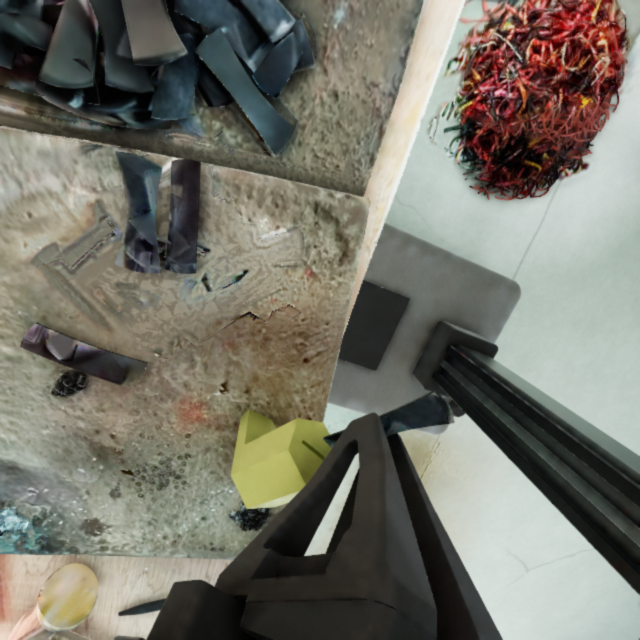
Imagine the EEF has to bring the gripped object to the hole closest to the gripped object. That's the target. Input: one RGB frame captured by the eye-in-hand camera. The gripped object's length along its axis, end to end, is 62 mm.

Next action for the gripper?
Move the gripped object 0.18 cm toward the top of the picture and 0.72 cm to the near side. Then slide it straight in.
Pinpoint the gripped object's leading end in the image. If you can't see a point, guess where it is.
x=334, y=449
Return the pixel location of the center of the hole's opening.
x=316, y=452
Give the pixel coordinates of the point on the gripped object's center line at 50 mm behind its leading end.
x=422, y=414
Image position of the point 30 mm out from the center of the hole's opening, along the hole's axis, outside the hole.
x=364, y=432
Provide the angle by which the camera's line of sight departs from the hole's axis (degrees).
48°
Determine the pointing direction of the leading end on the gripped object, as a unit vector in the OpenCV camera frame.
[-0.70, 0.48, 0.52]
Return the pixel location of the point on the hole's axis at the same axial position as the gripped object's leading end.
x=323, y=449
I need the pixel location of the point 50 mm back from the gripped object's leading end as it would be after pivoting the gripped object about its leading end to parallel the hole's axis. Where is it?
x=422, y=413
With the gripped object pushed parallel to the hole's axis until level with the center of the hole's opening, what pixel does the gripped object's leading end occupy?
x=326, y=452
